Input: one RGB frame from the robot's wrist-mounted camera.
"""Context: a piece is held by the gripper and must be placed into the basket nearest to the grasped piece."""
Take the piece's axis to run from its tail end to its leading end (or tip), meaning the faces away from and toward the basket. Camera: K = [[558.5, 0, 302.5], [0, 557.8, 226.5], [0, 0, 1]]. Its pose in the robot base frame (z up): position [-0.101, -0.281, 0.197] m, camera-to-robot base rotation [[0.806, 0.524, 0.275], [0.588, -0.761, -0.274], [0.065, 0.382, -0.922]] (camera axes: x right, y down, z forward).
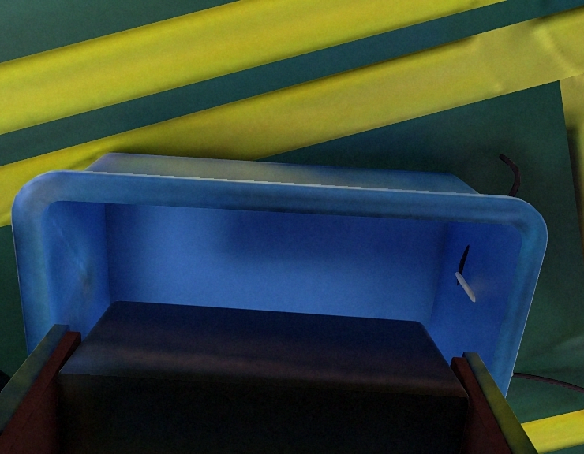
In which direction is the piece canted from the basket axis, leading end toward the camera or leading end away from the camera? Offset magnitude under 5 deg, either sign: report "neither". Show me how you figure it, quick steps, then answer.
If it were straight, the piece would be seen about 35° from end-on
It's seen about 26° from end-on
Its tail end leans 35 - 26 = 9° toward the camera, so its leading end points away from the camera
So: away
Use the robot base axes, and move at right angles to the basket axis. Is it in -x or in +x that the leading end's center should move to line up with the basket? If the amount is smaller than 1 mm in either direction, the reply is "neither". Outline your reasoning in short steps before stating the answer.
Move right ≈ 4.2 mm, along [0.80, 0.60, 0.00]
Move away from the camera ≈ 4.0 mm, along [0.60, -0.80, 0.00]
x: 4.2 × 0.8 + 4.0 × 0.6 = 5.8 mm
So: +x
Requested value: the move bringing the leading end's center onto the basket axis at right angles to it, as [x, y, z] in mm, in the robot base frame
[5.8, -0.7, 0.0]
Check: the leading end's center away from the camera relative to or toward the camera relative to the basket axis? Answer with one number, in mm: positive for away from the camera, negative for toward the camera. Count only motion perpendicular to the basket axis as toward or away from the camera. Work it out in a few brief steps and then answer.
Leading end at (267, 346), basket at (281, 345)
Gap along the axis ≈ 6.0 mm
Pushed straight in, it lands at (267, 334)
Its miss has a component of 11.3 px toward the camera
Scale that way ≈ 2.82 px/mm
Offset = 11.3 / 2.82 = 4.0 mm
So: -4.0
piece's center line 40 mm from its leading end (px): (265, 427)
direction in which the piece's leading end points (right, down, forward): [-0.05, -0.24, 0.97]
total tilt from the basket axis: 9 deg
